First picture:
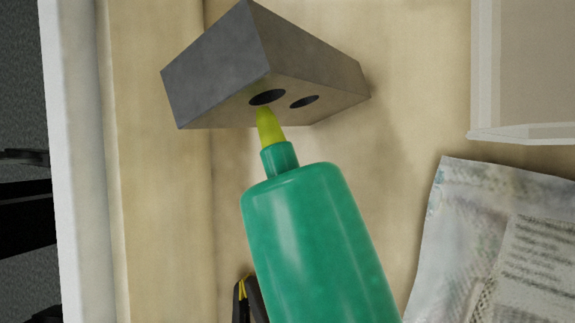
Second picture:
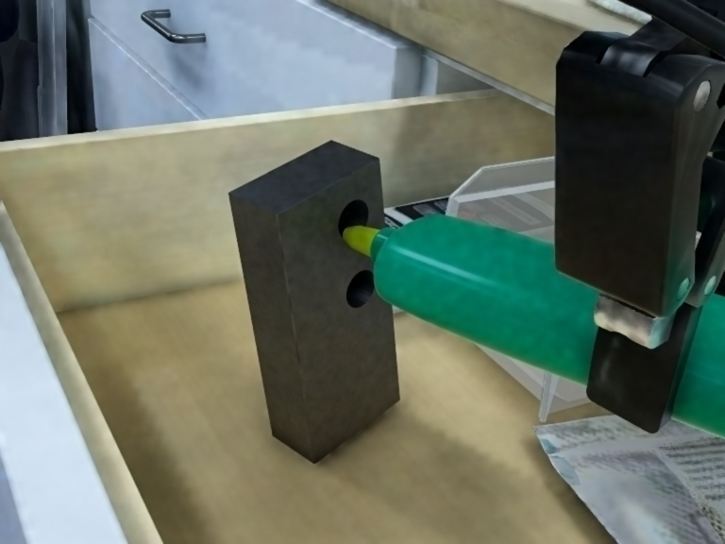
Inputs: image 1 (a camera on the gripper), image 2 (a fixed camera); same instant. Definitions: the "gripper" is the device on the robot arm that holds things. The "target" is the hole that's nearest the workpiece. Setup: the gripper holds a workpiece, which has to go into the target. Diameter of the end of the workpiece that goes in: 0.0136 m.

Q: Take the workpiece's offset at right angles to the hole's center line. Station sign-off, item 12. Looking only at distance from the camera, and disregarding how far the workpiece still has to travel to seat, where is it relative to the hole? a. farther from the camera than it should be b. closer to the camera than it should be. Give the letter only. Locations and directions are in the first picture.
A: a
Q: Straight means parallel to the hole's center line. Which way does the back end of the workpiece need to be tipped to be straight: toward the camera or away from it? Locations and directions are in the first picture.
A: The back end needs to be tipped away from the camera.
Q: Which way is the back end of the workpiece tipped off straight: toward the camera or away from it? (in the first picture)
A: The back end is tipped toward the camera.
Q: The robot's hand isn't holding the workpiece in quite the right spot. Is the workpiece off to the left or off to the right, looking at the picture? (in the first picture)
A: It's off to the left.
